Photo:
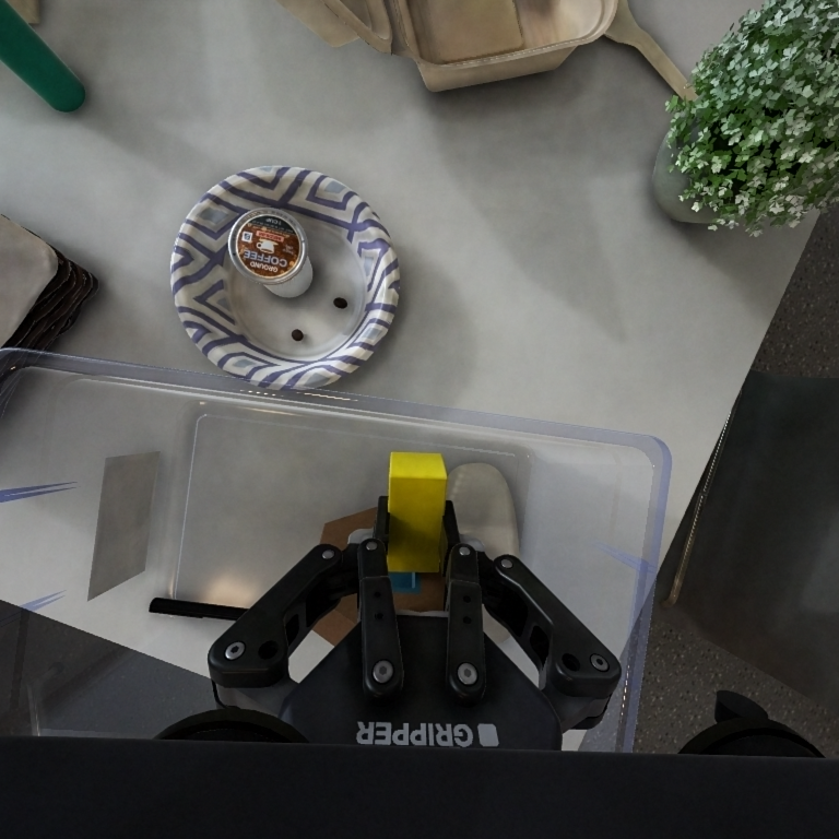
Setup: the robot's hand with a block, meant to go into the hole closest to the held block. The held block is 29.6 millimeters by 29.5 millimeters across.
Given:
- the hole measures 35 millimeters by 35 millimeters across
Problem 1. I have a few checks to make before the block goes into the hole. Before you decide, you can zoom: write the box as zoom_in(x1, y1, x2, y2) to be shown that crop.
zoom_in(330, 430, 520, 620)
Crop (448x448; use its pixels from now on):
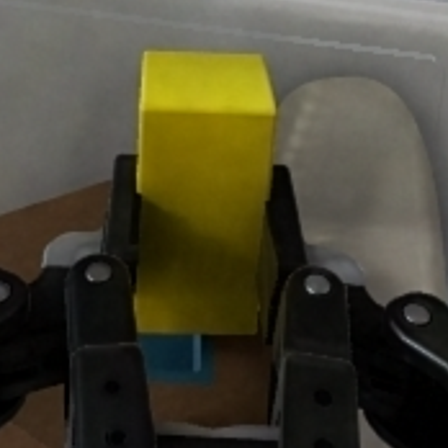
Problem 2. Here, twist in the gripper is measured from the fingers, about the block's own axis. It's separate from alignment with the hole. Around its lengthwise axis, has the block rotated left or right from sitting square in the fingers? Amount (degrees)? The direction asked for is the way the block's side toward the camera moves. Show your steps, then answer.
Across its leading end, its midline runs from (133, 292) to (250, 294)
Square in the fingers, that would run from (133, 292) to (250, 295)
So it's rolled about 1° right
So: 1° right
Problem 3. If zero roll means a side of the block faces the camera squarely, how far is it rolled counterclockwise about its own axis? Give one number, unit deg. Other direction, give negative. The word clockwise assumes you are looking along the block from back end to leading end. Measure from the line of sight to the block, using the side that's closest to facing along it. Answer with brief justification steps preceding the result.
Across its leading end, its midline runs from (133, 292) to (250, 294)
Square to the camera, that would run from (133, 289) to (251, 297)
So it's rolled about 4° counterclockwise
So: 4
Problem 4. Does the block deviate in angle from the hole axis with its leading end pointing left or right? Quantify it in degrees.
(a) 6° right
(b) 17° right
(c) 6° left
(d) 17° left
a
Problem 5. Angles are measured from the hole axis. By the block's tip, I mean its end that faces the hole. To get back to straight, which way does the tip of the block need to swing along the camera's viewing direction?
Away from the camera
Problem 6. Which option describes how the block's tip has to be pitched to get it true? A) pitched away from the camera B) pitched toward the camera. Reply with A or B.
A
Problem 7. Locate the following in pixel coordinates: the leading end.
(192, 293)
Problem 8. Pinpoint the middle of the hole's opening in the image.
(132, 303)
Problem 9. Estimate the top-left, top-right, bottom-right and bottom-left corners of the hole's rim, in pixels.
(72, 243), (199, 253), (200, 372), (54, 362)
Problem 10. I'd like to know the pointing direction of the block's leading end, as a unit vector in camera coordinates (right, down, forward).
[-0.06, 0.94, 0.33]
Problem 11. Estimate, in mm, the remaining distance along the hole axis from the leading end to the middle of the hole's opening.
7.7 mm
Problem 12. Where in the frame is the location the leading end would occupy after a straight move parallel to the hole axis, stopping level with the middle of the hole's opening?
(188, 312)
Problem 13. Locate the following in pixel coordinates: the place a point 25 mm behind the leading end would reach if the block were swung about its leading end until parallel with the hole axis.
(206, 226)
